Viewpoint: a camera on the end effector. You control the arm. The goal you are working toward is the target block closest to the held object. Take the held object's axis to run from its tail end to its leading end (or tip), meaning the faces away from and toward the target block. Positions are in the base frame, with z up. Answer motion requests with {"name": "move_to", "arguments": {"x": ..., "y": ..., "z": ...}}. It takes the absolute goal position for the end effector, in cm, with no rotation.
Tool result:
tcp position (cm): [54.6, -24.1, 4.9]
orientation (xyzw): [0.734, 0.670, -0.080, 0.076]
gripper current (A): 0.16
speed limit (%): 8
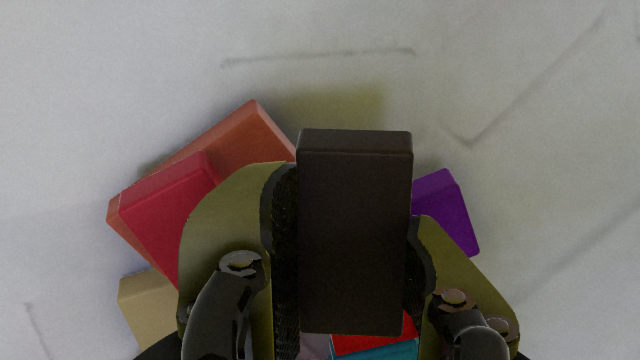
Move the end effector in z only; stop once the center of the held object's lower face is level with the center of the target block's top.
{"name": "move_to", "arguments": {"x": 54.6, "y": -24.1, "z": 4.1}}
